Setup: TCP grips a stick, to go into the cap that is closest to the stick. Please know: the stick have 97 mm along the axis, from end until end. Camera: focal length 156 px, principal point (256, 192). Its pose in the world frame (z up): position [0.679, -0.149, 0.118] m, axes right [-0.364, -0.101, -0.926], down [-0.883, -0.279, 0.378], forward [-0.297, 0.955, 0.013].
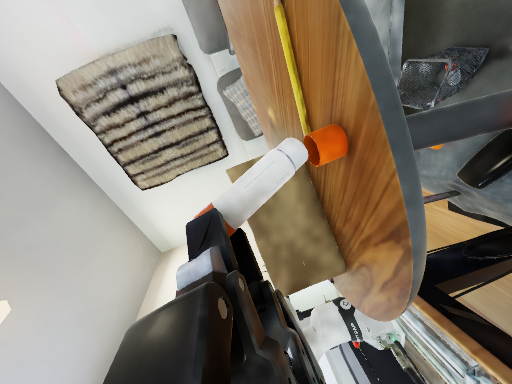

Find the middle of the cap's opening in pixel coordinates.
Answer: (311, 150)
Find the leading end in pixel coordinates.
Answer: (297, 148)
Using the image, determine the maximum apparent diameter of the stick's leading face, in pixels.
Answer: 28
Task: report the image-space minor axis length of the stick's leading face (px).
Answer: 15
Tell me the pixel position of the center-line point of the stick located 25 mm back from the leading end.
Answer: (276, 168)
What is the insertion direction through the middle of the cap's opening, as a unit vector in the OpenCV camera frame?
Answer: [0.93, -0.38, -0.01]
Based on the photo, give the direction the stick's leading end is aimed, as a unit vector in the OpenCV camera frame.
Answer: [0.71, -0.68, 0.16]
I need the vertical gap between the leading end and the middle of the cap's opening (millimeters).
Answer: 8.9
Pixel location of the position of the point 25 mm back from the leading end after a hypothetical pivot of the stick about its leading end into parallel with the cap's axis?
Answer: (269, 159)
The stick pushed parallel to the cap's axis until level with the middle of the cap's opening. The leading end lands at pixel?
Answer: (307, 144)
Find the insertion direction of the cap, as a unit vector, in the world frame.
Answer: [0.00, 0.00, -1.00]
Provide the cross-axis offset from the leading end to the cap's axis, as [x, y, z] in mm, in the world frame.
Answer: [-5.6, -3.8, 0.0]
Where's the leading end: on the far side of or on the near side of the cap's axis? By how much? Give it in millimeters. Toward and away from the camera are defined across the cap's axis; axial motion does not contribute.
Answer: 2.9 mm to the far side
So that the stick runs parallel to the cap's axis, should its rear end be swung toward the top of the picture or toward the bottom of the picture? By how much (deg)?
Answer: 20 deg up
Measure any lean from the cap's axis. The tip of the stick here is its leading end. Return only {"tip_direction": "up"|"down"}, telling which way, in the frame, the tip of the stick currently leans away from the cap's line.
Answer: {"tip_direction": "up"}
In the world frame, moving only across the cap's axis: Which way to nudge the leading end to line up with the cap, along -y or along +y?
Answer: -y
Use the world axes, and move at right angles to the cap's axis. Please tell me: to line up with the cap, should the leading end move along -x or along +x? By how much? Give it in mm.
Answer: 5.6 mm -x
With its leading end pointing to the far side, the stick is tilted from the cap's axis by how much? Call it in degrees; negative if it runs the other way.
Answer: 13
